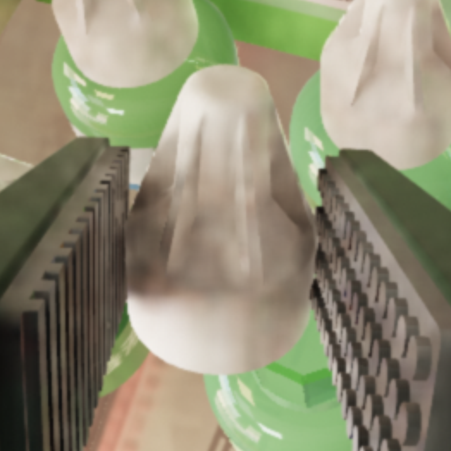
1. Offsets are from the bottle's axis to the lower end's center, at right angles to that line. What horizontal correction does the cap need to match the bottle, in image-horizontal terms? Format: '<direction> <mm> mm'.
right 12.4 mm
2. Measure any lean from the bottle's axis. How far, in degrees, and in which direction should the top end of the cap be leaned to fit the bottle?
12° to the left
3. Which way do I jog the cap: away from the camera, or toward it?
toward
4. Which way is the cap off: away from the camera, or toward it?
away
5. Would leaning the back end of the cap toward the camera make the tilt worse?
No
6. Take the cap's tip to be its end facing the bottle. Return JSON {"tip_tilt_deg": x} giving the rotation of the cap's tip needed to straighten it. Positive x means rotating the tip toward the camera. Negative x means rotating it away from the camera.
{"tip_tilt_deg": -20}
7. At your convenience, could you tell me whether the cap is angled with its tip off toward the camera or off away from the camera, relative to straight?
Toward
